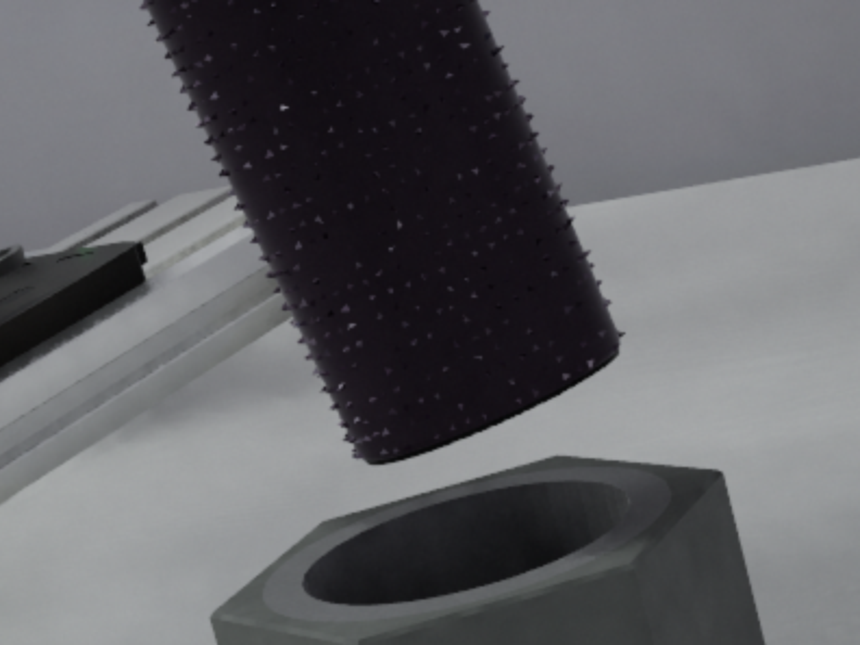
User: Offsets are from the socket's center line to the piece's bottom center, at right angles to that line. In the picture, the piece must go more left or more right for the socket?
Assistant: More left
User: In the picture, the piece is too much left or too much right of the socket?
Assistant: Too much right
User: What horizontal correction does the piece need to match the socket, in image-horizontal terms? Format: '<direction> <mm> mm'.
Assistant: left 8 mm
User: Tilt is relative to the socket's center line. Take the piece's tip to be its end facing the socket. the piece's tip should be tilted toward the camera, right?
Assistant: no
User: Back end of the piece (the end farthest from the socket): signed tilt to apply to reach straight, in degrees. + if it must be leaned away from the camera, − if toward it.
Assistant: -6°
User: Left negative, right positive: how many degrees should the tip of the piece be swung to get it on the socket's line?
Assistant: -9°
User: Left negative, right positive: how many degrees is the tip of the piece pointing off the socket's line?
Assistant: 9°
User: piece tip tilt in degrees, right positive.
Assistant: 9
